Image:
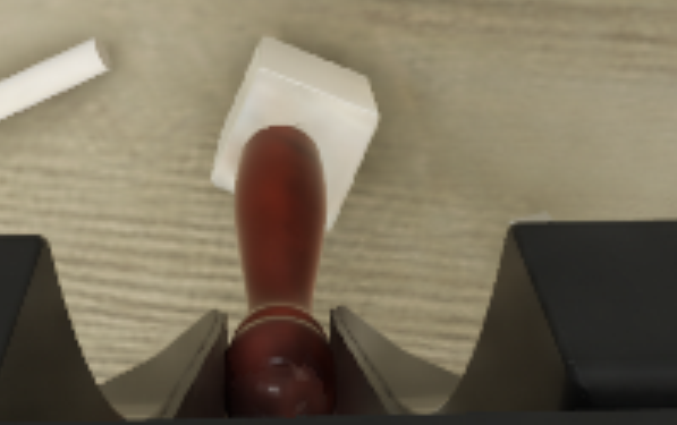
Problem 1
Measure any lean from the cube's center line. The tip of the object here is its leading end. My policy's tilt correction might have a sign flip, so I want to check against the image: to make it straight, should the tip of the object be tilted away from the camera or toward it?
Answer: The tip should be tilted away from the camera.

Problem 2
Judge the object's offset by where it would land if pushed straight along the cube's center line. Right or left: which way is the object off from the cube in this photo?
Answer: It's off to the left.

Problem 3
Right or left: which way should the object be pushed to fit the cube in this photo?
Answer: It should be pushed to the right.

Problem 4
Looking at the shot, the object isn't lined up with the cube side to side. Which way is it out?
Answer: Left
